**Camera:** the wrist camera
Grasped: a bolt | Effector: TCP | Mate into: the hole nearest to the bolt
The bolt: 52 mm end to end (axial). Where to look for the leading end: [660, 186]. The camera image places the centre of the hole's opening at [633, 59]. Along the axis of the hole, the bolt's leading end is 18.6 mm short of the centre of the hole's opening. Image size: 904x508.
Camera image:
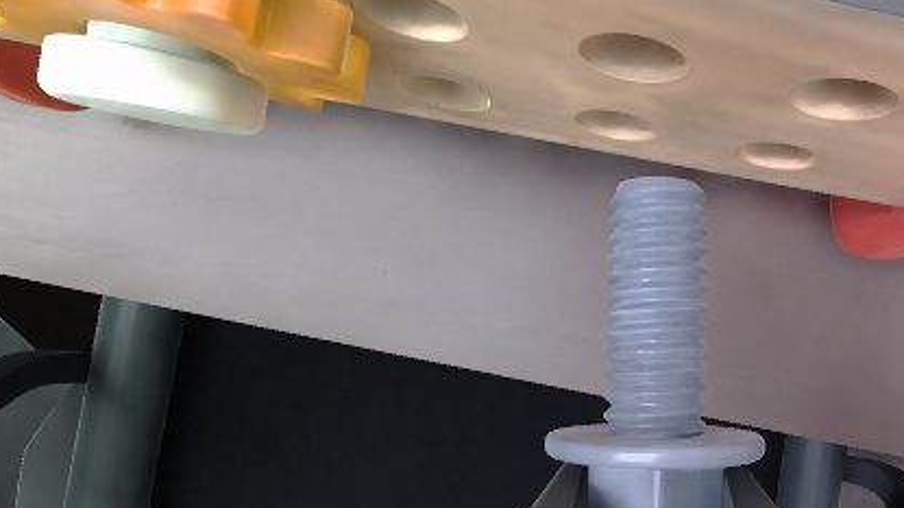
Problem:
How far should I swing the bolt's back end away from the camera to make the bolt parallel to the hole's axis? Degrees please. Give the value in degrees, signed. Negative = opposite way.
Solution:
1

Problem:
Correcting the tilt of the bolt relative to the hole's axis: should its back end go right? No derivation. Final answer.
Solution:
no

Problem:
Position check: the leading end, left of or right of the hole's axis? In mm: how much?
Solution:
7.6 mm right

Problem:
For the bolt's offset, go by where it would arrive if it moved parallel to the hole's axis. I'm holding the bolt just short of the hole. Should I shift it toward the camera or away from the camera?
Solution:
I should shift it toward the camera.

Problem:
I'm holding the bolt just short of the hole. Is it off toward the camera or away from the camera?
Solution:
It's off away from the camera.

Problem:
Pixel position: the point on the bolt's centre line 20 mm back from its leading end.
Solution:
[659, 311]

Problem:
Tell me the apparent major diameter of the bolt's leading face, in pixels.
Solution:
89

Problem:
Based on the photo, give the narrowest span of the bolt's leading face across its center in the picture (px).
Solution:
22

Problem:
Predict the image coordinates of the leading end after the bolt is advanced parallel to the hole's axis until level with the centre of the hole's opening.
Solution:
[677, 78]

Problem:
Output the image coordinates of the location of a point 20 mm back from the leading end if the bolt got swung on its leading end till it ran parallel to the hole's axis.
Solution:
[641, 309]
